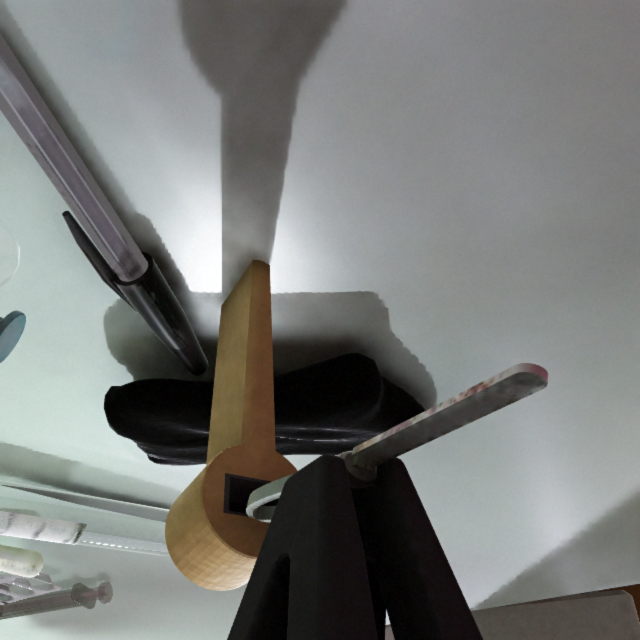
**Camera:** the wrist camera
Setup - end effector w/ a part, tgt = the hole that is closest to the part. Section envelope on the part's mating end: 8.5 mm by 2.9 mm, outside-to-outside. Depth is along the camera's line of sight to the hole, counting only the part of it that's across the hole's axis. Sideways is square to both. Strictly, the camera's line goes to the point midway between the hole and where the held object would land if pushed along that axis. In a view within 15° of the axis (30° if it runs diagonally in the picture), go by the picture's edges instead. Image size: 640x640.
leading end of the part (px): [257, 512]
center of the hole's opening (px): [258, 498]
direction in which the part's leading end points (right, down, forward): [-0.45, 0.39, 0.80]
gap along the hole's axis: 5.8 mm
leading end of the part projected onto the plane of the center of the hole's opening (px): [246, 522]

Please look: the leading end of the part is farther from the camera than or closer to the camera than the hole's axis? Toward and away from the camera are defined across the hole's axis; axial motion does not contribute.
closer

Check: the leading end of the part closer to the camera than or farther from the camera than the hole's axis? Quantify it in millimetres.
5.9 mm closer

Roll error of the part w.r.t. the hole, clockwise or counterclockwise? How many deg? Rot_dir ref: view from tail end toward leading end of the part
12 deg clockwise

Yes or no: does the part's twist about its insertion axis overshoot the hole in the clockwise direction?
Yes

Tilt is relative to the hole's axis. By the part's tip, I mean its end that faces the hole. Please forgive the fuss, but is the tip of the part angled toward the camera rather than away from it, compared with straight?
No

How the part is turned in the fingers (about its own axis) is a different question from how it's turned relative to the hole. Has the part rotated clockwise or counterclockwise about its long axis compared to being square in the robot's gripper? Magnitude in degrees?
11 deg clockwise
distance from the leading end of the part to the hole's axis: 6.2 mm
